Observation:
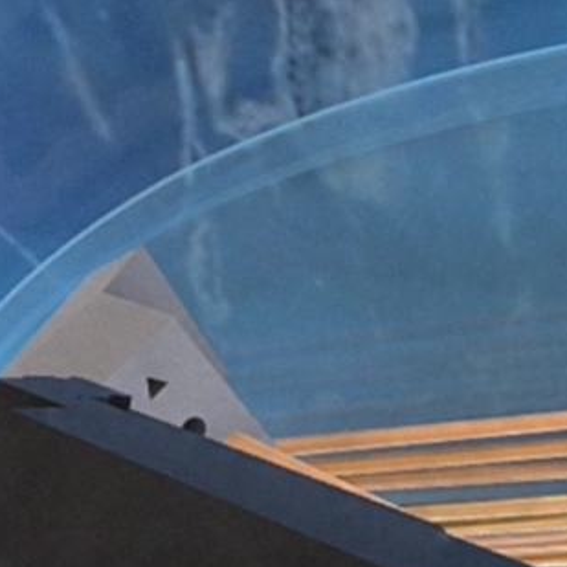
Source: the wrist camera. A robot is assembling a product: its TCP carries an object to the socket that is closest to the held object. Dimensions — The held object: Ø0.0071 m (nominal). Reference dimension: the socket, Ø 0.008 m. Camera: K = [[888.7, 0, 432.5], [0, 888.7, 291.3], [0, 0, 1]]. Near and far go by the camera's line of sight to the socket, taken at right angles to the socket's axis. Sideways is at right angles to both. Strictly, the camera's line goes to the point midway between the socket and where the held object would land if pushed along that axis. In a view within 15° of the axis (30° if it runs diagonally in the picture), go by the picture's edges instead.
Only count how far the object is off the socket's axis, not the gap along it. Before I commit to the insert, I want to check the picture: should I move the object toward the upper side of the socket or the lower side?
Move it toward the lower side in the picture.

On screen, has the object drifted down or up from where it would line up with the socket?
Up

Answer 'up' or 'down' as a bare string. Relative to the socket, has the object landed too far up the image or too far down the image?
up

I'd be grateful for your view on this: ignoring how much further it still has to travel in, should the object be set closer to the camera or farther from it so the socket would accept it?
closer

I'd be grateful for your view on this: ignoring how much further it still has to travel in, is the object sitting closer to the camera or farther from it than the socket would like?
farther

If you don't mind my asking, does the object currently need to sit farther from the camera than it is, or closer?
closer
